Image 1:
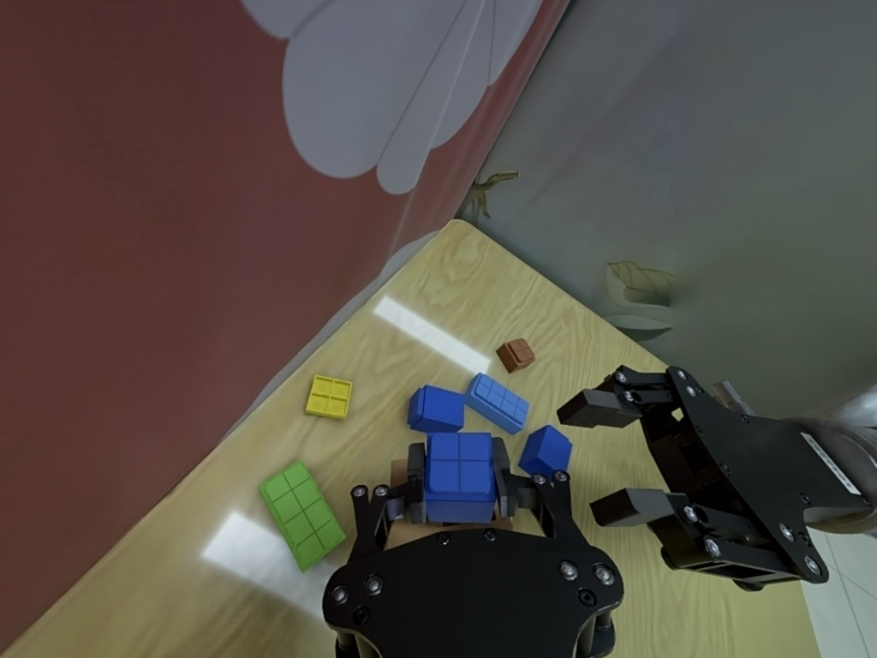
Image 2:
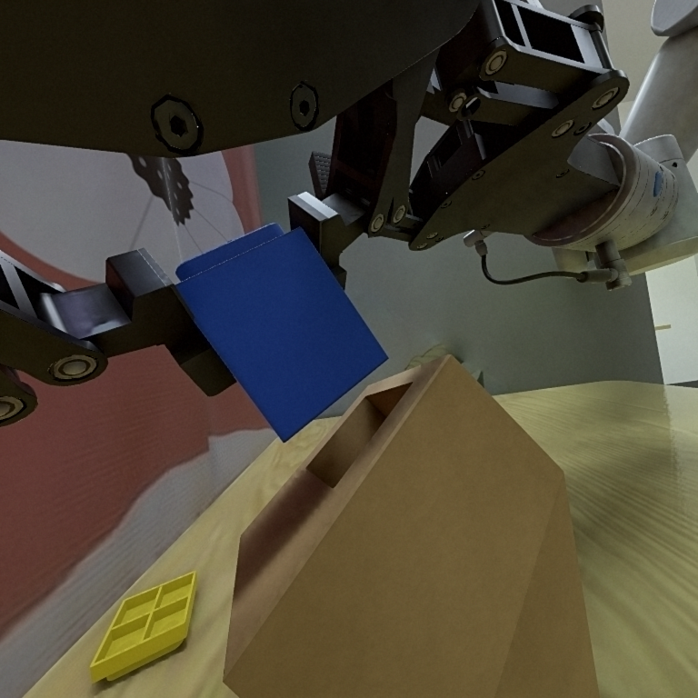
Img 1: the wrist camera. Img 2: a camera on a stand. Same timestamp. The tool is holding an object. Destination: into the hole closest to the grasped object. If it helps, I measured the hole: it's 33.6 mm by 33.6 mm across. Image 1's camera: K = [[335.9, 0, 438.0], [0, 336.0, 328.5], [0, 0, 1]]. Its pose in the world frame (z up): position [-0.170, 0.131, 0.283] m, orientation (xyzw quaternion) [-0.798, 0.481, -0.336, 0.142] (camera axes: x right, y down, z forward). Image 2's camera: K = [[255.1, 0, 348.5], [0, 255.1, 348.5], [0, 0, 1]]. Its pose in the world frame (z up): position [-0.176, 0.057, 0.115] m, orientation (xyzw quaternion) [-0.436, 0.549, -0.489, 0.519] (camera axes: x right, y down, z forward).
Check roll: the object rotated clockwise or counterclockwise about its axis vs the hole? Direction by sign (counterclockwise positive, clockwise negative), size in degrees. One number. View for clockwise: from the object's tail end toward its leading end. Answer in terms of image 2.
-6

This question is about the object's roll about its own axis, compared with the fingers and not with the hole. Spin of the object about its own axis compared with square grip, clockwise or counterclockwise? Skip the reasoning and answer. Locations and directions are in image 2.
clockwise

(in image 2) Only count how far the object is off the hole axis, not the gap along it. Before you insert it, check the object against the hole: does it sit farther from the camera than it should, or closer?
Closer

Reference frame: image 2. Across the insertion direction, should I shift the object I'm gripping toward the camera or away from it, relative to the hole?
I should shift it away from the camera.

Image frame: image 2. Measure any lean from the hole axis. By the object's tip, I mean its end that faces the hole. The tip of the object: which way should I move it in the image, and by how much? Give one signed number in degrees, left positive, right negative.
-9°

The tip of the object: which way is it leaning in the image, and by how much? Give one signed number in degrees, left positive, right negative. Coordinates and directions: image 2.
9°

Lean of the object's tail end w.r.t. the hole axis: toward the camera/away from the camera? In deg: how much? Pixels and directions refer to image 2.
5° toward

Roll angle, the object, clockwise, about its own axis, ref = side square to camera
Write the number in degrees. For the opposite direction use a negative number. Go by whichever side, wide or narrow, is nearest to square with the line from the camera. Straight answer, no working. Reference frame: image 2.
-11
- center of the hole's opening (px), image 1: (462, 492)
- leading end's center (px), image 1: (459, 489)
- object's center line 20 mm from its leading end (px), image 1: (459, 477)
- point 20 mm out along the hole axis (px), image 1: (457, 477)
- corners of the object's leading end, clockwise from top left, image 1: (431, 460), (486, 461), (490, 523), (429, 521)
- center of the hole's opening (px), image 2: (354, 429)
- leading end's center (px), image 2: (324, 394)
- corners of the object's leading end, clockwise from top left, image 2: (273, 423), (347, 366), (390, 357), (283, 444)
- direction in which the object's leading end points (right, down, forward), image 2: [0.56, 0.82, 0.09]
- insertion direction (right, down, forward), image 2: [0.70, 0.71, 0.03]
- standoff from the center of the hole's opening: 0.014 m
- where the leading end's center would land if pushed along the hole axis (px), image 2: (359, 429)
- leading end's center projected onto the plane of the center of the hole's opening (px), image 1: (463, 500)
